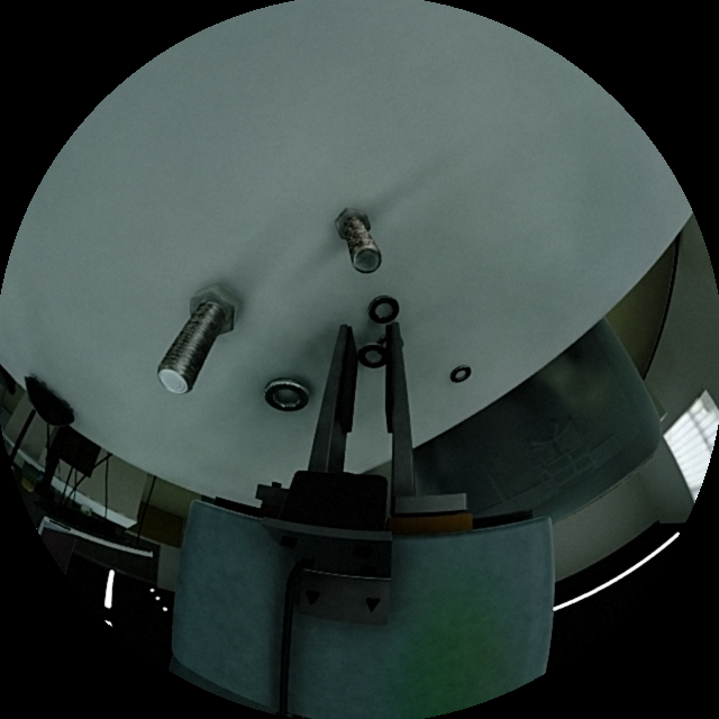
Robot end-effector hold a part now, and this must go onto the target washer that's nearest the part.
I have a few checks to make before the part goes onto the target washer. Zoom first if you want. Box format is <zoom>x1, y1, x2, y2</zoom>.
<zoom>300, 270, 420, 390</zoom>
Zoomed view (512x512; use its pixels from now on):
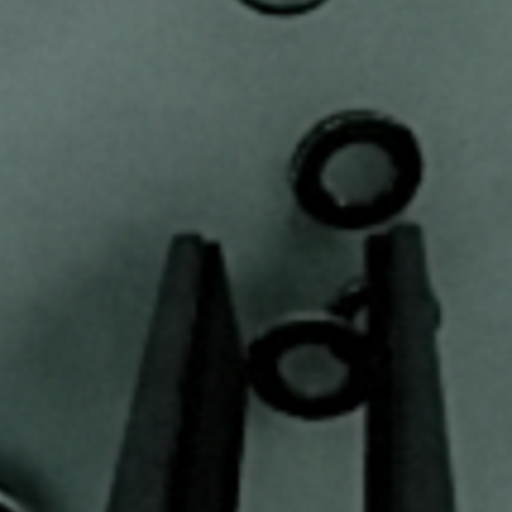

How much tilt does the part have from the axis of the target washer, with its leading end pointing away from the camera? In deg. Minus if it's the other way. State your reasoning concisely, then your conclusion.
Leading end at (313, 363)
10 mm back along its center line: (309, 409)
If it were straight, that would be at (323, 409)
The difference has a component of 2.7 px towards the camera
At about 5.1 px/mm, that's 2.7 / 5.1 = 0.5 mm
Its back end leans asin(0.5 / 10) = 3° that way, so its leading end points away from the camera
So: 3

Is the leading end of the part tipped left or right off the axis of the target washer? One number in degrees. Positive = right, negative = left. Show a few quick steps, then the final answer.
Leading end at (313, 363)
10 mm back along its center line: (309, 409)
If it were straight, that would be at (323, 409)
The difference has a component of 13.0 px left
At about 7.11 px/mm, that's 13.0 / 7.11 = 1.8 mm
Its back end leans asin(1.8 / 10) = 10° that way, so its leading end points right
So: 10

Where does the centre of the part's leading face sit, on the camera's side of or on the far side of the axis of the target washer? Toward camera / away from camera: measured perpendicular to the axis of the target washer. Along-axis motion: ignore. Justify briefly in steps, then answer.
Leading end at (313, 363), target washer at (383, 325)
Gap along the axis ≈ 13.7 mm
Pushed straight on, it lands at (300, 306)
Its miss has a component of 39.9 px towards the camera
Scale that way ≈ 4.82 px/mm
Offset = 39.9 / 4.82 = 8.3 mm
So: Camera's side

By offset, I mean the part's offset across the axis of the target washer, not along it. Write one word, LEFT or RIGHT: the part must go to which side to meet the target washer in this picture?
RIGHT

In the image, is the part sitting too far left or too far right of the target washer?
Left
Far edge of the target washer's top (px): (393, 369)
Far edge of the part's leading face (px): (326, 411)
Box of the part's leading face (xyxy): [247, 310, 379, 412]
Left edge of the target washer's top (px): (324, 341)
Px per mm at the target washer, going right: 6.2
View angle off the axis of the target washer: 41°
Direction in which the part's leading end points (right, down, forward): [0.09, -0.66, 0.74]
